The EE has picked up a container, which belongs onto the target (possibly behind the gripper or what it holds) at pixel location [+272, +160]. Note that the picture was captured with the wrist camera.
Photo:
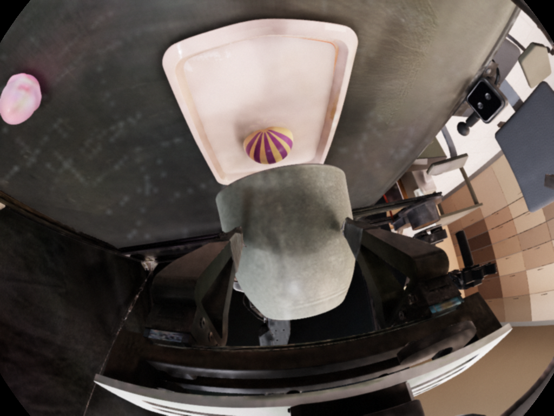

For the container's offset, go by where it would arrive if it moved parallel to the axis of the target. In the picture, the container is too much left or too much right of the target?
Too much right
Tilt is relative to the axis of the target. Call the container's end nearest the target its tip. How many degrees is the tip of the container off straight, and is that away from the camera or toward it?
9°, toward the camera
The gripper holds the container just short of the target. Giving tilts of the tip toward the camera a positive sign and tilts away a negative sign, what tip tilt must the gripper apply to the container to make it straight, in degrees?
-9°
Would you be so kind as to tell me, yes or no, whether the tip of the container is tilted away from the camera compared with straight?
No
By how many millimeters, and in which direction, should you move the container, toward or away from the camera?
9 mm away from the camera
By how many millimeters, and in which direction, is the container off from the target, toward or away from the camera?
9 mm toward the camera
